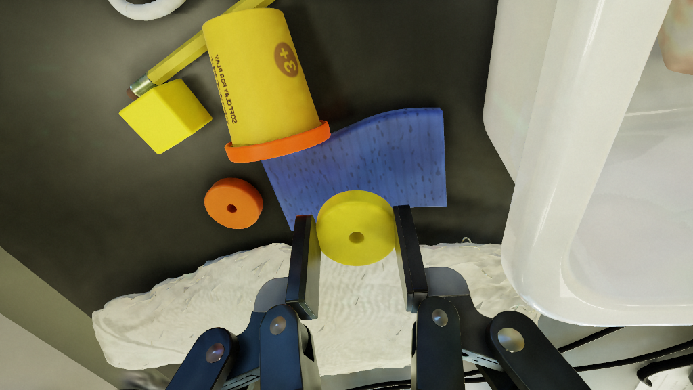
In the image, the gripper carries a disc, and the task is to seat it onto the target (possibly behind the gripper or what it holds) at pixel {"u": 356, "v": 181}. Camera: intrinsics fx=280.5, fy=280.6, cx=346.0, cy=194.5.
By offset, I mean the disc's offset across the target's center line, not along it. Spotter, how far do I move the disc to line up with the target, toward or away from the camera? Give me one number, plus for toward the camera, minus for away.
-5 mm
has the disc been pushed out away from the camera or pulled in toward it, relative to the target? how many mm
pulled in toward the camera, 5 mm
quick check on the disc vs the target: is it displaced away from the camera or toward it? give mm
toward the camera, 5 mm
